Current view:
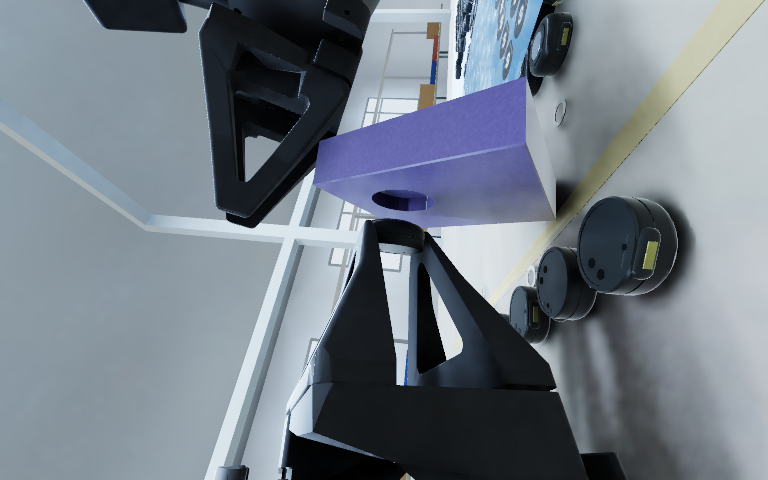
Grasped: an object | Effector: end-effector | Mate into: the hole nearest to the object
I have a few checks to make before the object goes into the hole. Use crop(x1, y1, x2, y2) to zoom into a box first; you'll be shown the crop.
crop(340, 150, 470, 280)
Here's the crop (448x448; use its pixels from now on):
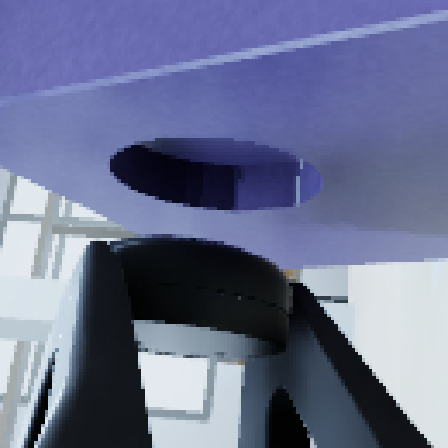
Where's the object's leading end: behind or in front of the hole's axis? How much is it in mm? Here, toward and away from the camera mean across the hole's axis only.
in front, 3.1 mm
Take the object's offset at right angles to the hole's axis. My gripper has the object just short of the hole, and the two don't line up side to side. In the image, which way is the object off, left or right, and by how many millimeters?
Left, 2.9 mm
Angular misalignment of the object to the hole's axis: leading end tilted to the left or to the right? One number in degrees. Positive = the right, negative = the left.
1
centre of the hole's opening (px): (216, 177)
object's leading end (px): (188, 253)
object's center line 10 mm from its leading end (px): (180, 323)
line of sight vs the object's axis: 76 degrees
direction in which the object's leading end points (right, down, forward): [0.12, -0.98, 0.18]
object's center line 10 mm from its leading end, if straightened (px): (181, 323)
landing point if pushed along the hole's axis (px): (196, 168)
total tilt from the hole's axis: 1 degree
